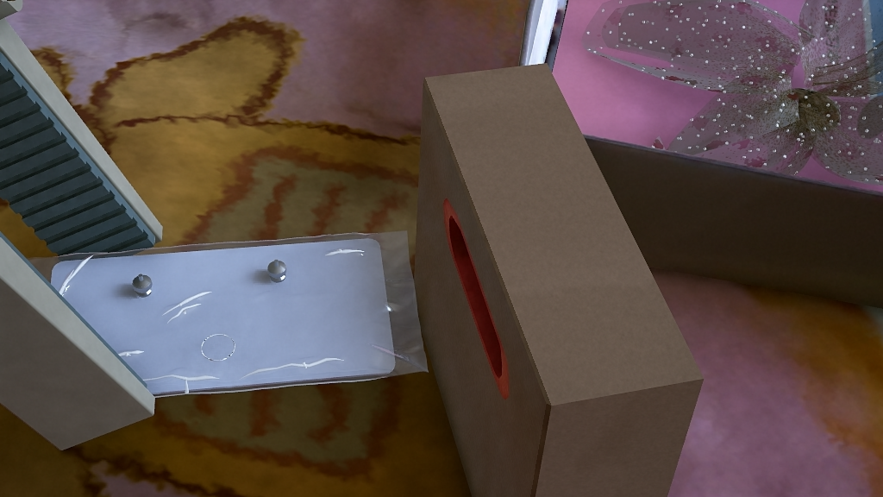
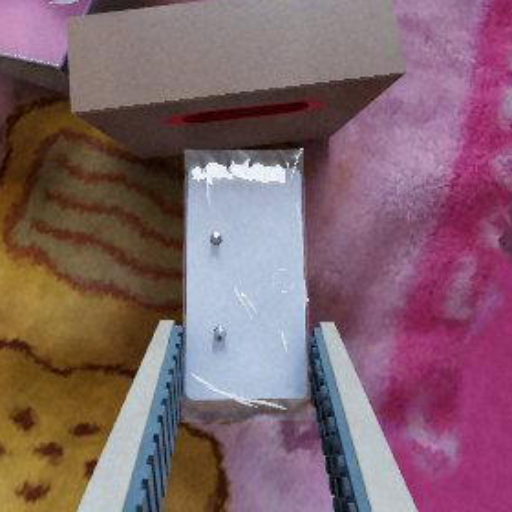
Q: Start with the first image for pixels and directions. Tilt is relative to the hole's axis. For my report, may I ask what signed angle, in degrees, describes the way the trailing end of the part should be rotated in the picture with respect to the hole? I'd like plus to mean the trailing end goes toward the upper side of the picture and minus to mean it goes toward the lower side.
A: -5°
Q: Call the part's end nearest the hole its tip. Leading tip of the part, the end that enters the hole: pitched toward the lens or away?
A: Toward the lens
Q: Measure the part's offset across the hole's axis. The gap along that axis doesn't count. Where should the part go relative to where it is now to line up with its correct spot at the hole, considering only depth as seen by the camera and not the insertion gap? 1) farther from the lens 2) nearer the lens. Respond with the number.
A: 2
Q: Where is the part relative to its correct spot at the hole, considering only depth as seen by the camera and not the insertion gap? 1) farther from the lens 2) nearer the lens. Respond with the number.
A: 1
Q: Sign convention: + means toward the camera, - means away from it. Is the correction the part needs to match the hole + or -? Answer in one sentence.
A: The correction is +.
